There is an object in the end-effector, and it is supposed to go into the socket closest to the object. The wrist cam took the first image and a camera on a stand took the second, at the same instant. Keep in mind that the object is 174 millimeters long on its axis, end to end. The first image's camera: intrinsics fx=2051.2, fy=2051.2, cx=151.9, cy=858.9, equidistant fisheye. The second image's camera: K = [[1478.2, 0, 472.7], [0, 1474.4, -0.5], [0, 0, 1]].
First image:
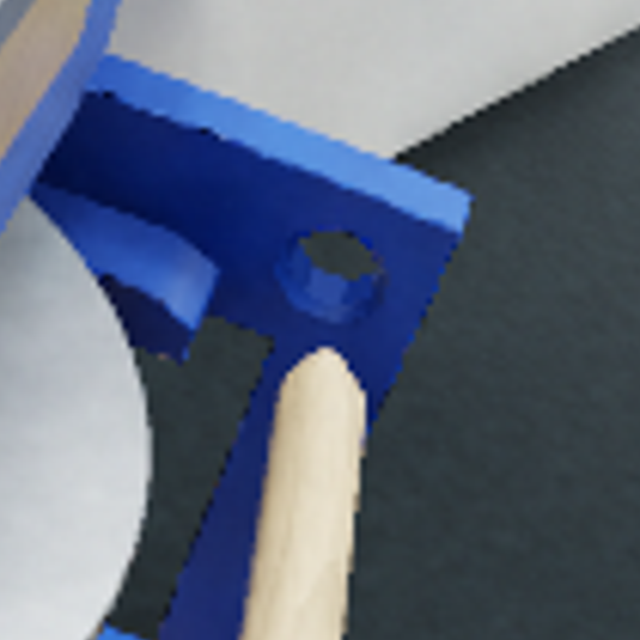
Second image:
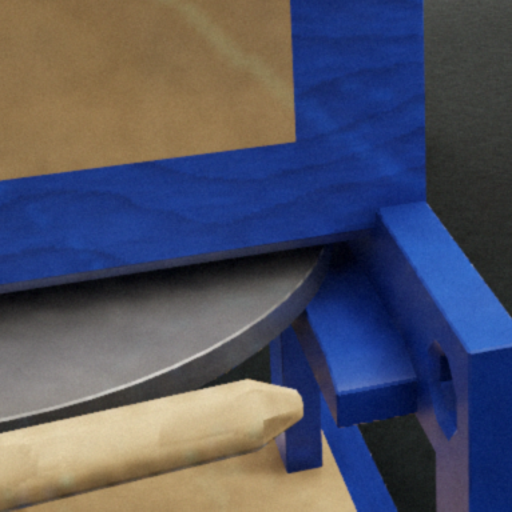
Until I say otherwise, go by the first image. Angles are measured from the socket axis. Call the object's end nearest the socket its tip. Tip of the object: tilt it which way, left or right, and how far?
8° to the right

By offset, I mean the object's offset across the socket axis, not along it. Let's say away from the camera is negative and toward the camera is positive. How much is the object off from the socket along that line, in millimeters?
+3 mm

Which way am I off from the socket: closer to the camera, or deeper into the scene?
Closer to the camera.

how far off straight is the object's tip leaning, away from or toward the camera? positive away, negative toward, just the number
+3°

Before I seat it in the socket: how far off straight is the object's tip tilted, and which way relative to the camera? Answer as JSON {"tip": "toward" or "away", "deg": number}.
{"tip": "away", "deg": 3}
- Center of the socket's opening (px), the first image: [332, 274]
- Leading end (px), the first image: [325, 363]
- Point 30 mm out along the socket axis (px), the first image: [266, 446]
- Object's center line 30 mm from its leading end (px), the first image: [300, 565]
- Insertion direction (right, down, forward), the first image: [0.28, -0.76, 0.59]
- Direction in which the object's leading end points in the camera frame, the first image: [0.14, -0.77, 0.62]
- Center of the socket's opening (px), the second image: [442, 389]
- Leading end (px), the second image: [299, 404]
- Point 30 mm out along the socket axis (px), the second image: [207, 436]
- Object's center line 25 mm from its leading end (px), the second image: [93, 452]
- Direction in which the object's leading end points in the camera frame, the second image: [0.89, -0.10, 0.44]
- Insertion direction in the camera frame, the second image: [0.95, -0.11, 0.31]
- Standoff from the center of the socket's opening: 19 mm
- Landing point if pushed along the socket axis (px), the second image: [448, 375]
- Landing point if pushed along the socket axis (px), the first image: [364, 258]

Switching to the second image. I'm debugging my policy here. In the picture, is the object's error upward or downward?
Upward
